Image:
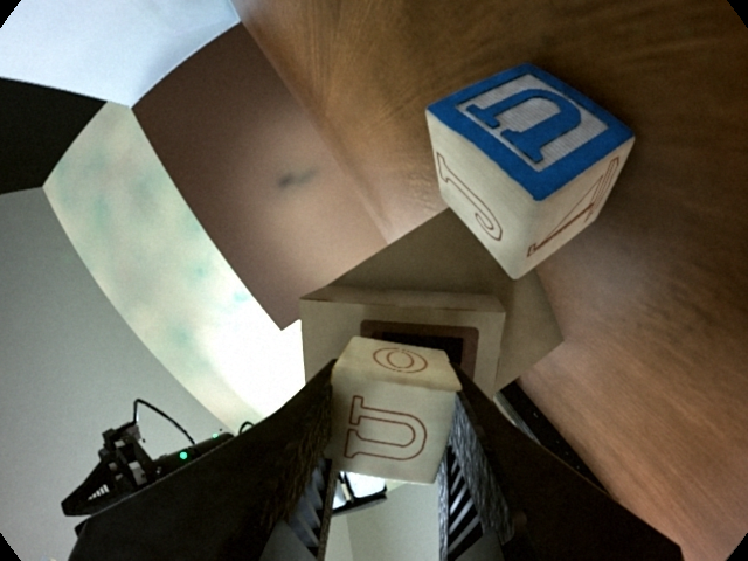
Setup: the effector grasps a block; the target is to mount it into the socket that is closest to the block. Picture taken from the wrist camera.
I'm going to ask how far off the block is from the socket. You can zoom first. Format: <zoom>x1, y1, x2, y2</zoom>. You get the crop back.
<zoom>250, 270, 490, 510</zoom>
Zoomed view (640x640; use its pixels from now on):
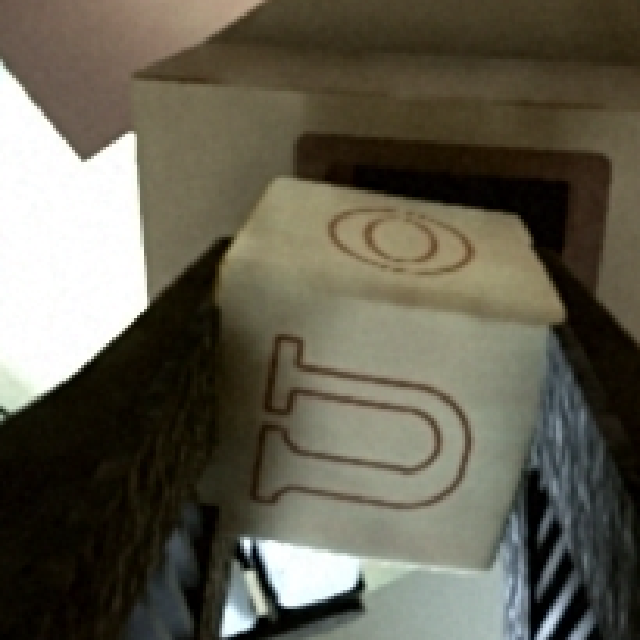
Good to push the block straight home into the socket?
No. Swing the block's tail end 7° left and 8° away from the camera, pivoting on its leading end. Roll it 8° counterclockwise, as seen from its tail end. Shift the block 7 mm right and 2 mm toward the camera. Then push it straight in.
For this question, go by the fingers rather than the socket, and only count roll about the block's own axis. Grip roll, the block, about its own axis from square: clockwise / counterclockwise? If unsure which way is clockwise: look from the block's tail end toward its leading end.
clockwise
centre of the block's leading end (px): (377, 310)
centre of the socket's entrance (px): (442, 288)
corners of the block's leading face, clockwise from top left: (273, 172), (525, 213), (472, 431), (240, 392)
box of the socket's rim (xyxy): [322, 162, 579, 399]
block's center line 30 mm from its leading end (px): (366, 439)
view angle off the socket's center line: 28°
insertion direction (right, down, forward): [0.25, -0.16, 0.96]
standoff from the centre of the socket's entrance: 7 mm
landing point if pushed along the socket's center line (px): (388, 284)
